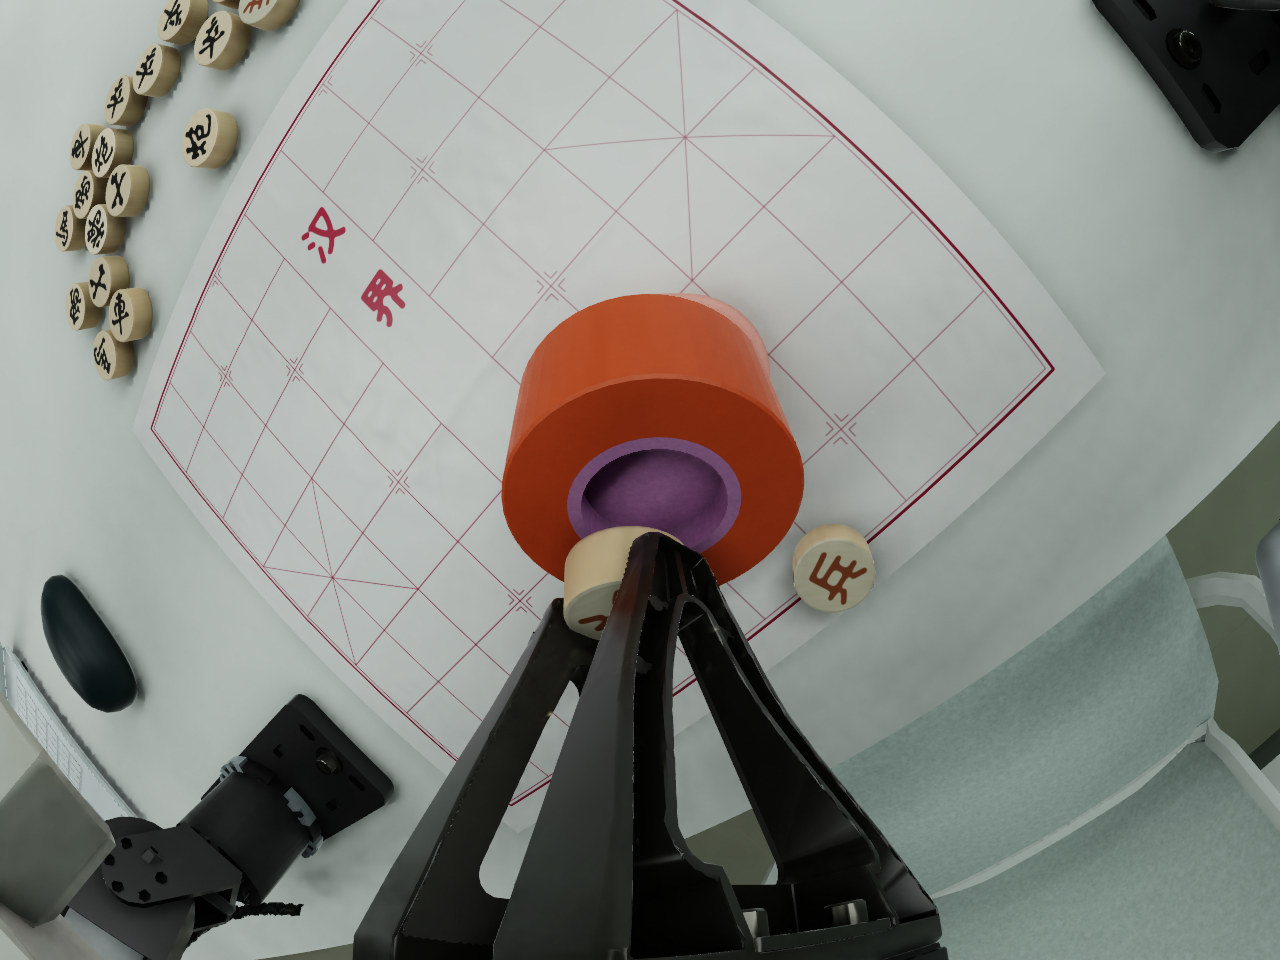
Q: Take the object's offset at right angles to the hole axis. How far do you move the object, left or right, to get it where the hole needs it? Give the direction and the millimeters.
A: 6 mm right
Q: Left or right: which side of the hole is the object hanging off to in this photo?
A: left
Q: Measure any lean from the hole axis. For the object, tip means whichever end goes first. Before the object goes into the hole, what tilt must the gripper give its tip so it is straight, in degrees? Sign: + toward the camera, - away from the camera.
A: -6°
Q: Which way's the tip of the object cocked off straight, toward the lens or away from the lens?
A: Toward
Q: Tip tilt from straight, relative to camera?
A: 6° toward the camera.
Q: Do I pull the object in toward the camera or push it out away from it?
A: Pull it in toward the camera, 11 mm.
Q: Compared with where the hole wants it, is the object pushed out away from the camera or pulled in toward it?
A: Pushed out
